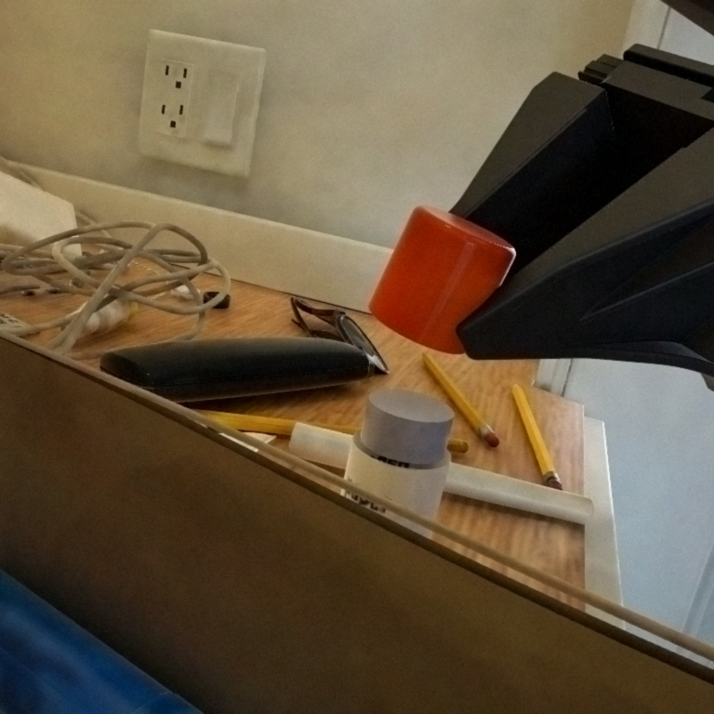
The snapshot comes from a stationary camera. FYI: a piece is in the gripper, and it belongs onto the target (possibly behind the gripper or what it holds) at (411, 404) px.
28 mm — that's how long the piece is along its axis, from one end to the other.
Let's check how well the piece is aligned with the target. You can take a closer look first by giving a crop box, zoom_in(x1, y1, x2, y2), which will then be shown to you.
zoom_in(170, 160, 500, 490)
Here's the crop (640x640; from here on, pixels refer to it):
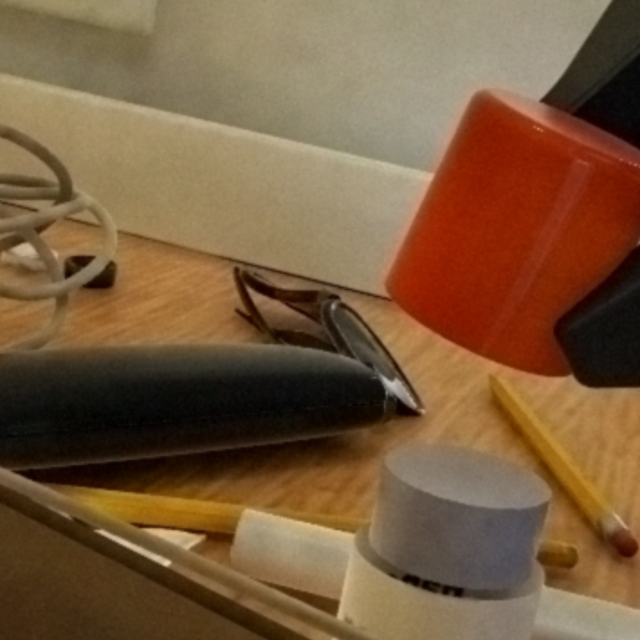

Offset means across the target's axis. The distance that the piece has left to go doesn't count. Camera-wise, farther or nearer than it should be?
Farther

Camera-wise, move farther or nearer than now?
Nearer

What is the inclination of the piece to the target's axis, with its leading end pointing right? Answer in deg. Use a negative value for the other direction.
-13

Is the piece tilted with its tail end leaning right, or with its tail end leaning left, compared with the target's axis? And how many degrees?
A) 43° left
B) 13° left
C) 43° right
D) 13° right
D

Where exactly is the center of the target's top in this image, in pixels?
x=467, y=474

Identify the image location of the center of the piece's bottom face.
x=479, y=325

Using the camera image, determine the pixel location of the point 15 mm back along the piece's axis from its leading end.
x=530, y=220

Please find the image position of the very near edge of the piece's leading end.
x=472, y=353

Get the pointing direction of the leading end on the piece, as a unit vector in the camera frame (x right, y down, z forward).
[-0.39, 0.86, 0.31]

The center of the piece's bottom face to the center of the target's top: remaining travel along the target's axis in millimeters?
18.7 mm

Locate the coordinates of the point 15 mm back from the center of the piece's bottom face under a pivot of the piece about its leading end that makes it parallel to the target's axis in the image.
x=504, y=211

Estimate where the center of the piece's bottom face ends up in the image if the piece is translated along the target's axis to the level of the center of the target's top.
x=450, y=461

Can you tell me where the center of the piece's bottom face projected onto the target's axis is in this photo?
x=498, y=336
